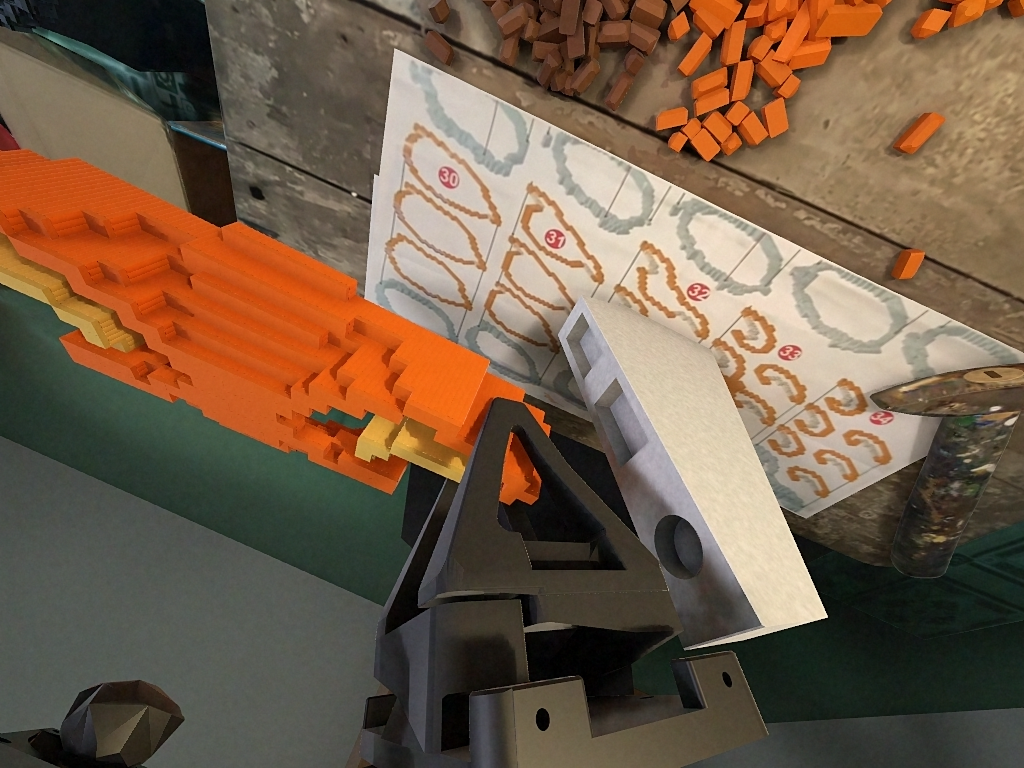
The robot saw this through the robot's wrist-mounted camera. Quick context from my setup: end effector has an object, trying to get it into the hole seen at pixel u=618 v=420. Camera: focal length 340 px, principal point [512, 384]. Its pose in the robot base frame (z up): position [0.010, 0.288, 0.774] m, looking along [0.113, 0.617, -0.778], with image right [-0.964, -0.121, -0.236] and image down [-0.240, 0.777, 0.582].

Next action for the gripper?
Tilt the object's rear end 18° down in the image and 12° towards the camera, pivoting on its leading end. Twist it 4° counterclockwise, as seen from its rear end. Shift the object 23.8 mm up in the image. Then push it straight in.

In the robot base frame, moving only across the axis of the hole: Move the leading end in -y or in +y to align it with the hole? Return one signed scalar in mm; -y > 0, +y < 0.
16.7

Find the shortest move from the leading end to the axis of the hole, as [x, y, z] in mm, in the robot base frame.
[3.2, -16.7, -16.7]

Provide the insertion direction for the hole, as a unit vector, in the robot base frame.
[-0.88, 0.24, -0.41]

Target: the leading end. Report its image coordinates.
[542, 462]

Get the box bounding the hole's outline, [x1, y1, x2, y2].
[593, 377, 649, 468]

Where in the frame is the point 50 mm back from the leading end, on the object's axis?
[440, 416]

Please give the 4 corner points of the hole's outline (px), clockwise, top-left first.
[616, 377], [649, 441], [620, 468], [593, 404]

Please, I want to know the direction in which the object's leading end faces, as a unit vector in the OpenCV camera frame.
[0.89, 0.43, 0.12]

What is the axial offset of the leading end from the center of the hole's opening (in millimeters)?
40.4 mm

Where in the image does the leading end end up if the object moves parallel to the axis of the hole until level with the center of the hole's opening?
[614, 468]

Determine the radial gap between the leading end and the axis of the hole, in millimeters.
23.8 mm
